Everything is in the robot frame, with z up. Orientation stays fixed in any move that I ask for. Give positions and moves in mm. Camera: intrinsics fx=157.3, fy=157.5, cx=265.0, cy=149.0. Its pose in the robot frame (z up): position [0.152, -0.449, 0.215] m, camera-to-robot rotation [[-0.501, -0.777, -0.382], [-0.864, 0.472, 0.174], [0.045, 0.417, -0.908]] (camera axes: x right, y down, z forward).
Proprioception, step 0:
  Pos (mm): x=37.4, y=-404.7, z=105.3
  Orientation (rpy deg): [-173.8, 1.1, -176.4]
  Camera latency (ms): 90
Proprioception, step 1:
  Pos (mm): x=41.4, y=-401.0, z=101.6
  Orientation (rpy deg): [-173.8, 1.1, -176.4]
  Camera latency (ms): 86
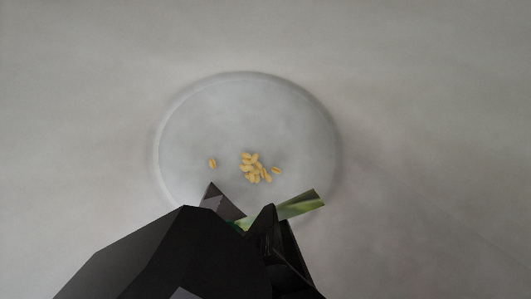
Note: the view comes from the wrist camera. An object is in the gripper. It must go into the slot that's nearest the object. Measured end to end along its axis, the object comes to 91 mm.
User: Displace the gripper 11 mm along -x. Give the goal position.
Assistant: x=30.4, y=-401.0, z=101.6
